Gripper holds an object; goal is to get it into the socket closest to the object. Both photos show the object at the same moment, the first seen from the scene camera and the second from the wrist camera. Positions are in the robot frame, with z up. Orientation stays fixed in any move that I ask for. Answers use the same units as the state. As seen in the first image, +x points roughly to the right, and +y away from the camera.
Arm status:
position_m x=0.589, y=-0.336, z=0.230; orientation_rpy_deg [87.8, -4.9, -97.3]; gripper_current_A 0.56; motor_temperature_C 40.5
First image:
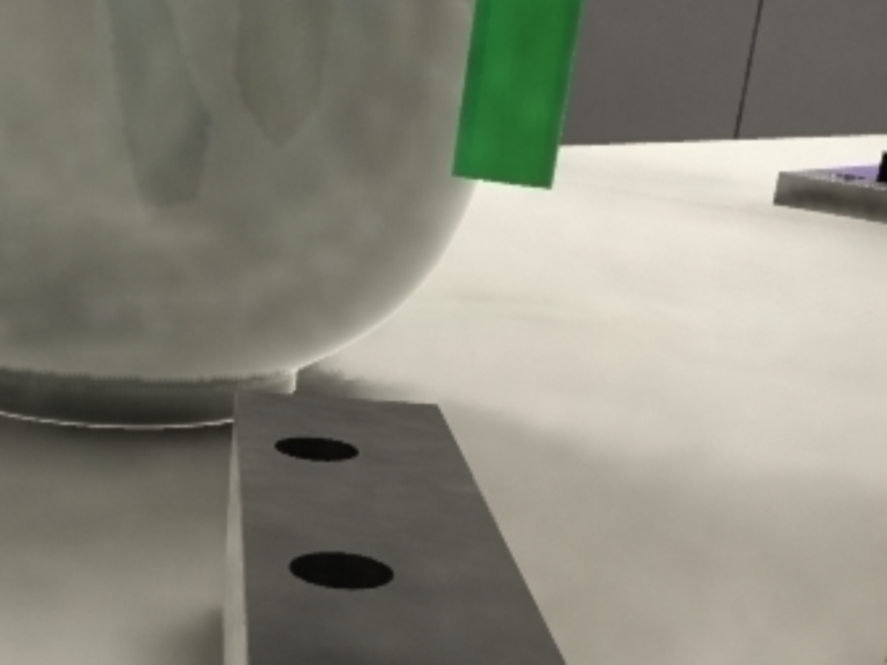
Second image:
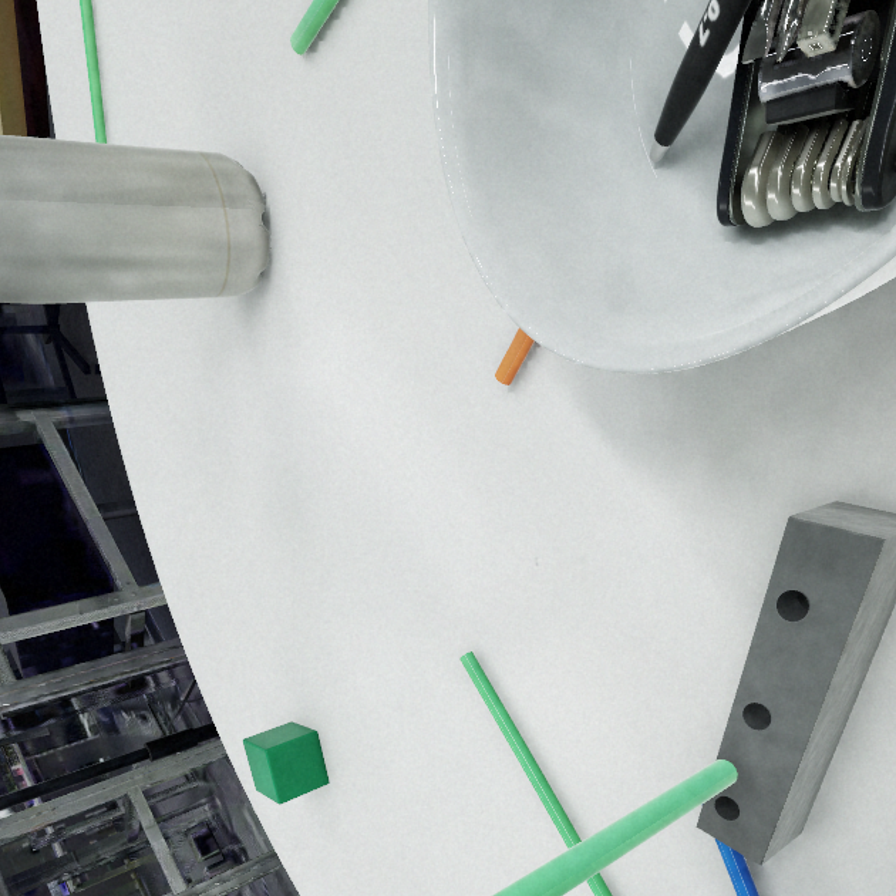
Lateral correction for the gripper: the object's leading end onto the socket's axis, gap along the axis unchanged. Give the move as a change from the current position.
x=-0.010, y=0.002, z=0.000
